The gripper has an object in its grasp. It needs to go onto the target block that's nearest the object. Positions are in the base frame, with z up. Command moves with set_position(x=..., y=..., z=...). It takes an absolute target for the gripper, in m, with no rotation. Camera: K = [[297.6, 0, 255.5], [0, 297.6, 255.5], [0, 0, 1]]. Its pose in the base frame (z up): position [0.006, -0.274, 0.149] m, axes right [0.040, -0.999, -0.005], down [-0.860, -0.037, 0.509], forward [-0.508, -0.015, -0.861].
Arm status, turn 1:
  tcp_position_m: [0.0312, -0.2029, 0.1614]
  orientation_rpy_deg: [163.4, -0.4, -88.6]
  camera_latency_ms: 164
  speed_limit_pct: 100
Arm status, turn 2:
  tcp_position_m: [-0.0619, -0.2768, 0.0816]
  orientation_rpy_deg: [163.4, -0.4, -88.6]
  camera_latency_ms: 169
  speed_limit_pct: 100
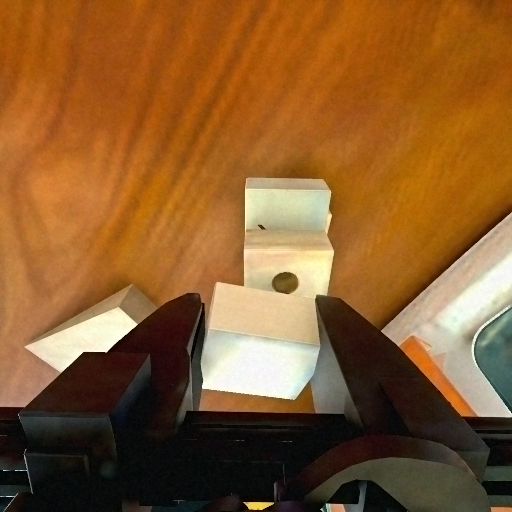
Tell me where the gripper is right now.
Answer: [-0.0619, -0.2768, 0.0816]
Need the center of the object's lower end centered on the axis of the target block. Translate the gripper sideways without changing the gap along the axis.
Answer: set_position(x=-0.0608, y=-0.2868, z=0.0816)
